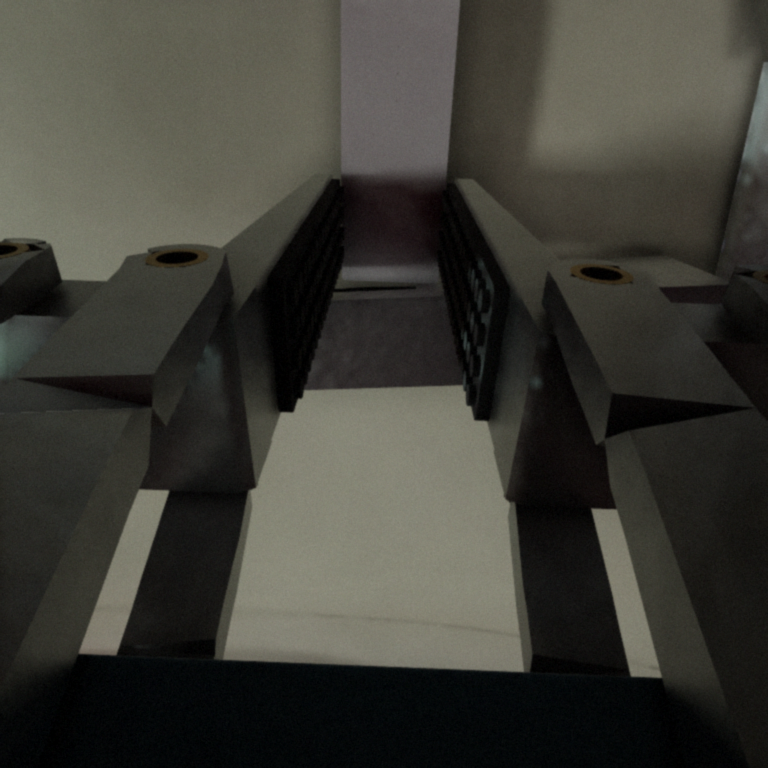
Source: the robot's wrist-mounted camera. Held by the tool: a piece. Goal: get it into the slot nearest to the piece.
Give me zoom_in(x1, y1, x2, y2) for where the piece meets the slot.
zoom_in(180, 0, 570, 390)
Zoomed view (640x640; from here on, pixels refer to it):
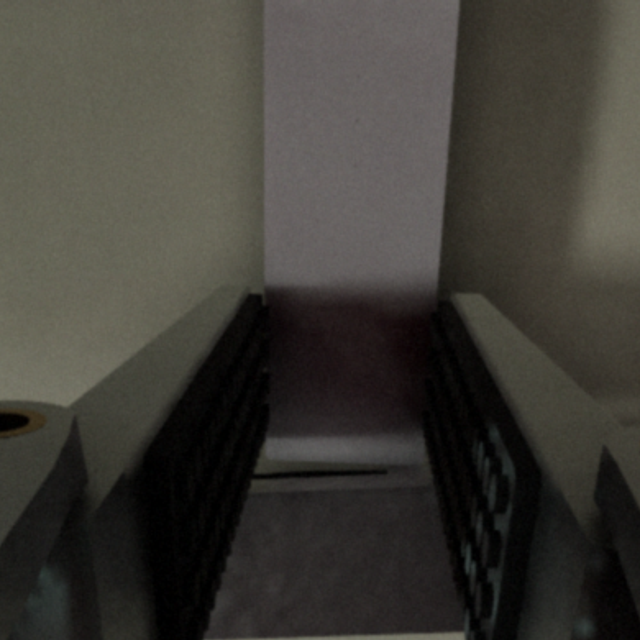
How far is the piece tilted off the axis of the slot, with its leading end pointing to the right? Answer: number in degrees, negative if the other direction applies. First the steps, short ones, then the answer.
Leading end at [344, 461]
50 mm back along its center line: [358, 99]
If it were straight, that would be at [328, 99]
The difference has a component of 29.7 px to the right
At about 7.29 px/mm, that's 29.7 / 7.29 = 4.1 mm
Its rear end leans asin(4.1 / 50) = 5° that way, so its leading end points to the left
Answer: -5
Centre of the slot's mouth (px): [305, 474]
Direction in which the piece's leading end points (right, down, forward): [-0.03, 0.91, 0.41]
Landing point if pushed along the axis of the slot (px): [344, 467]
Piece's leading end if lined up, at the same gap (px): [304, 467]
